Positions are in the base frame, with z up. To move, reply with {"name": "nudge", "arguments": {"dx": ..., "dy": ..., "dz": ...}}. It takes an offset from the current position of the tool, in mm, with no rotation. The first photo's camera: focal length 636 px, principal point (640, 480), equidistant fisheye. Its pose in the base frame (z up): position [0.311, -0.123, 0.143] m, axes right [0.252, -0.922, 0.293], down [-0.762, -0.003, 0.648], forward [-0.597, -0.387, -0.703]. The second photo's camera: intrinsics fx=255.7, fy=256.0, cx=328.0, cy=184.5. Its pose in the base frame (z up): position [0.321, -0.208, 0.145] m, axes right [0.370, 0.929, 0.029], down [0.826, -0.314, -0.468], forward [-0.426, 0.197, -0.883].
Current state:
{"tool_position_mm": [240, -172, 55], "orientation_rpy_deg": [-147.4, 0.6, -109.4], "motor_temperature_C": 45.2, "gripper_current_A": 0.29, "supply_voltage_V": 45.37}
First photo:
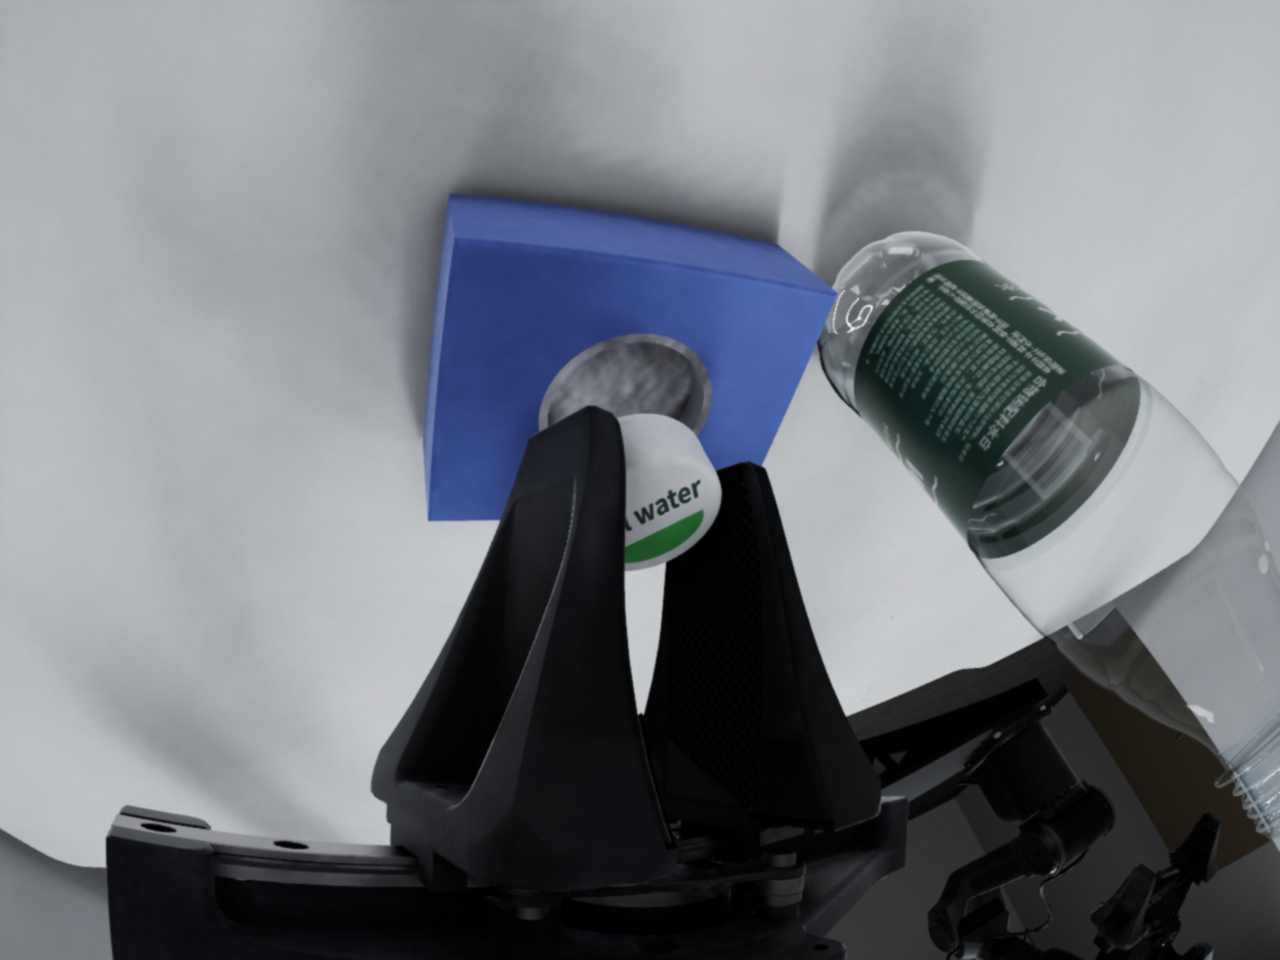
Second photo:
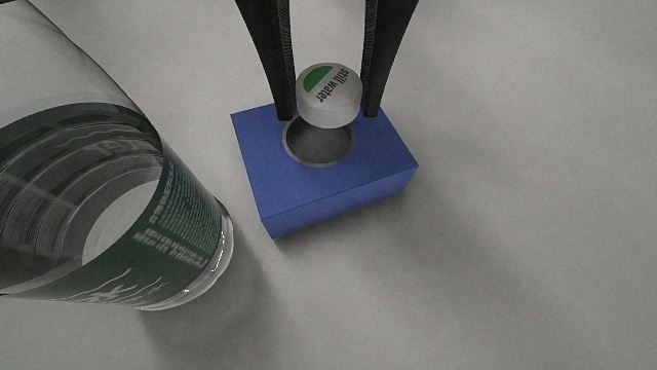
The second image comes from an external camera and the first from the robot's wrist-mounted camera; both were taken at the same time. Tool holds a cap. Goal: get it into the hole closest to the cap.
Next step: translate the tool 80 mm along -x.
{"name": "nudge", "arguments": {"dx": -80, "dy": 0, "dz": 0}}
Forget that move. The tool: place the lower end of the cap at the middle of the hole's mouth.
{"name": "nudge", "arguments": {"dx": 1, "dy": -6, "dz": -21}}
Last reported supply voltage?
45.37 V
